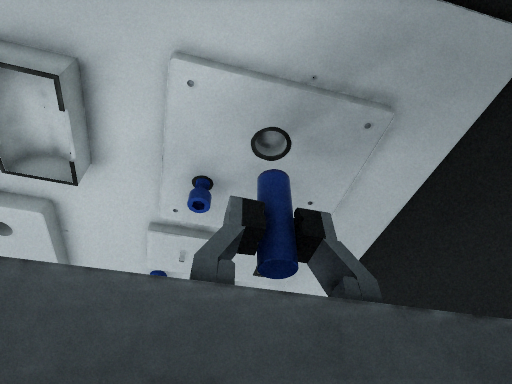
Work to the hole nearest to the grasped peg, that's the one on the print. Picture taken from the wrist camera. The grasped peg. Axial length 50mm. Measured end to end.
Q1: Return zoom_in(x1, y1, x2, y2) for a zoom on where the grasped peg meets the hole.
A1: zoom_in(160, 110, 370, 320)
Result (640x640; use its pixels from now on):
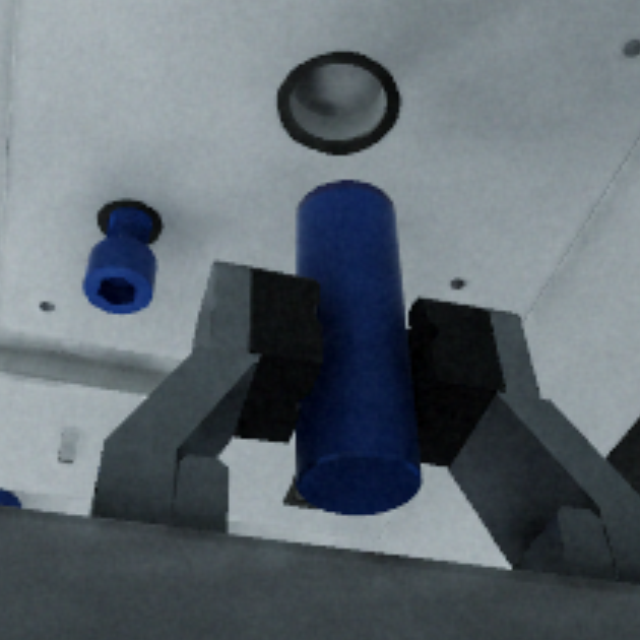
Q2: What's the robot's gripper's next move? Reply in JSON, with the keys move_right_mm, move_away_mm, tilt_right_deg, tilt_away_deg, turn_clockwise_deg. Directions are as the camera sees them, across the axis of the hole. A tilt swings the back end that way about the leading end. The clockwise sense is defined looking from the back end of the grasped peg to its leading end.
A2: {"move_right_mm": -0.4, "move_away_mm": -5.0, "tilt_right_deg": 0, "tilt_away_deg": -3, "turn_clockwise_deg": 0}
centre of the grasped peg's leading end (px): [345, 214]
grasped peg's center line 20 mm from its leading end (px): [349, 309]
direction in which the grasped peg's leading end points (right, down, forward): [0.00, -0.73, 0.68]
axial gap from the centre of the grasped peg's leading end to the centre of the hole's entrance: 23 mm
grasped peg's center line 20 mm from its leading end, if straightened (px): [349, 304]
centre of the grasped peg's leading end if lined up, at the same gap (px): [341, 191]
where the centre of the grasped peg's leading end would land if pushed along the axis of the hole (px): [341, 127]
